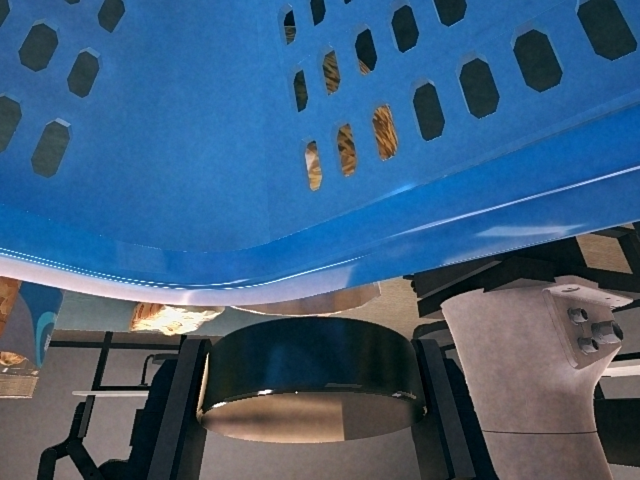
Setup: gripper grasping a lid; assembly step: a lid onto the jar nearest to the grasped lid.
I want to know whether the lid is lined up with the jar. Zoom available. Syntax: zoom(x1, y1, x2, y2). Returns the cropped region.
zoom(130, 140, 450, 460)
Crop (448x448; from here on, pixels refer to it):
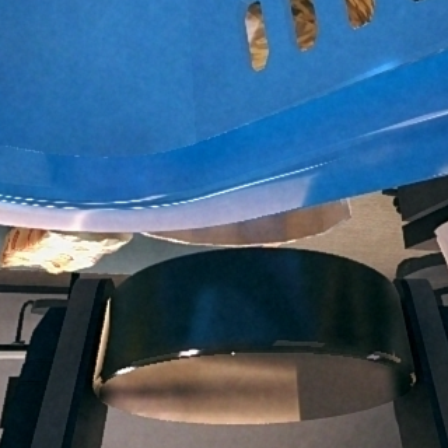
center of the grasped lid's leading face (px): (254, 310)
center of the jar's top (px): (235, 219)
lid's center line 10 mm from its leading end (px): (255, 357)
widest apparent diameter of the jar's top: 235 px
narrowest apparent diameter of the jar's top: 70 px
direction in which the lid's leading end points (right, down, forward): [-0.03, -0.77, 0.64]
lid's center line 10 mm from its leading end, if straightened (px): (255, 358)
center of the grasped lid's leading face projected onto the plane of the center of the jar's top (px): (254, 218)

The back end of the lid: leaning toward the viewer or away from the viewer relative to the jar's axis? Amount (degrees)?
14° toward
